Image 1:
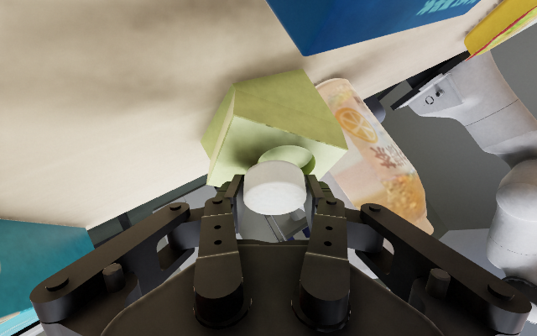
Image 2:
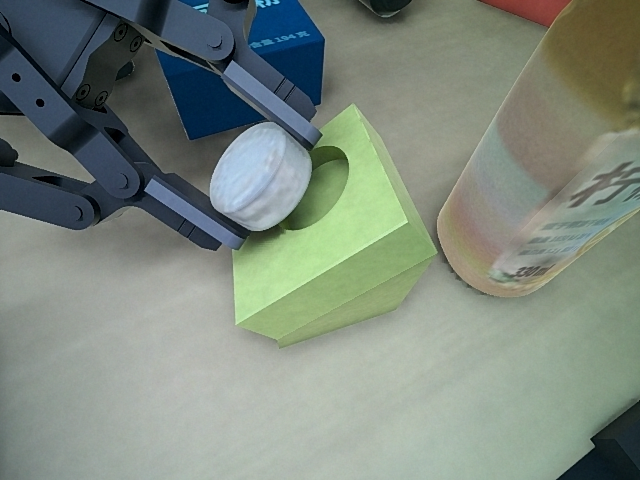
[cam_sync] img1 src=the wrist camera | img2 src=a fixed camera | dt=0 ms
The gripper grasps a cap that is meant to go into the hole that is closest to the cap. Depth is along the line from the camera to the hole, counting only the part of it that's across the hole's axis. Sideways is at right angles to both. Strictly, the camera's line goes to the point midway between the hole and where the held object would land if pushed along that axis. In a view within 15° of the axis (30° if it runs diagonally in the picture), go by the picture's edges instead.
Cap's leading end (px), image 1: [273, 178]
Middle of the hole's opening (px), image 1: [286, 165]
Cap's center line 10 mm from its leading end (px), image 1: [274, 191]
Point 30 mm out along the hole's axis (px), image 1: [289, 203]
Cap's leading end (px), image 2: [274, 187]
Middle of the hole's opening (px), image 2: [308, 186]
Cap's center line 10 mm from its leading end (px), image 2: [256, 174]
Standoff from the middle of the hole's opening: 11.6 mm
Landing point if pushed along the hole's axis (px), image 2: [293, 202]
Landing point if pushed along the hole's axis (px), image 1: [273, 165]
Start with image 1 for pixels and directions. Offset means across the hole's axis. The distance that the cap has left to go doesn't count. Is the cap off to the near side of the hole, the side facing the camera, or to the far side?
near
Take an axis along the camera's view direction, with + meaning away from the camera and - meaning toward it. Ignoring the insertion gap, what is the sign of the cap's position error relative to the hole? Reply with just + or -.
-
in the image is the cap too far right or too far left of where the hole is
too far left
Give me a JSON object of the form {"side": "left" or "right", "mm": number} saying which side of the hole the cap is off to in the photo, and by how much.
{"side": "left", "mm": 8.9}
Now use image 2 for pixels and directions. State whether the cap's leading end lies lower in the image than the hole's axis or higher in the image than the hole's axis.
Lower
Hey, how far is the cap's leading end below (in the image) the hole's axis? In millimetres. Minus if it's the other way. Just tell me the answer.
+9.0
